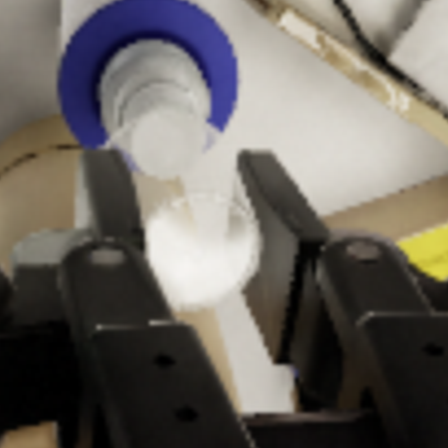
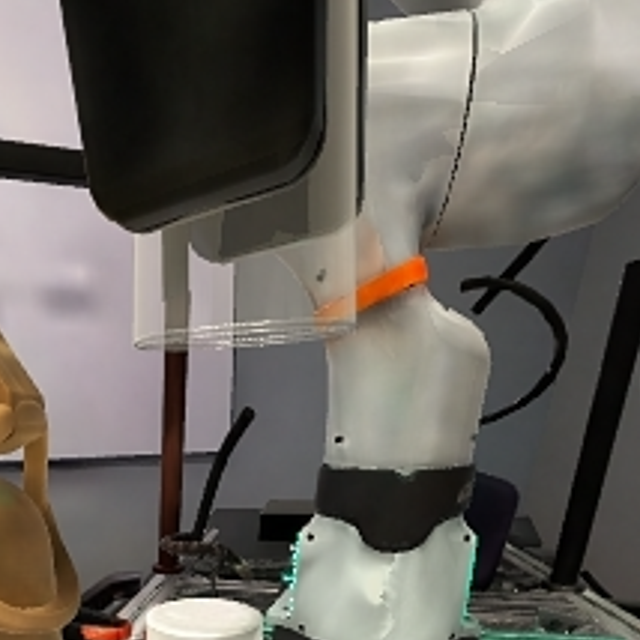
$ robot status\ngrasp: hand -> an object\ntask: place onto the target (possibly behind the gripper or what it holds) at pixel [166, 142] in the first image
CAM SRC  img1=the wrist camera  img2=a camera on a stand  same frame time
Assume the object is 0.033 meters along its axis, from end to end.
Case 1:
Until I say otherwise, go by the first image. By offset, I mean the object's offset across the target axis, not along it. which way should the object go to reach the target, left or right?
right

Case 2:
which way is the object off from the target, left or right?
left

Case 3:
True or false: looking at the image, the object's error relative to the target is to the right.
False

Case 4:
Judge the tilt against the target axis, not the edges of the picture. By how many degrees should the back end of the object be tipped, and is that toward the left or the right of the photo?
4°, toward the left.

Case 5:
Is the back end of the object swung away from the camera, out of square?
Yes

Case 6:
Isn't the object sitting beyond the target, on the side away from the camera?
No

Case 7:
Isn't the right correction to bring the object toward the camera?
No

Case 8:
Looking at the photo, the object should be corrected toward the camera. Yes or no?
No
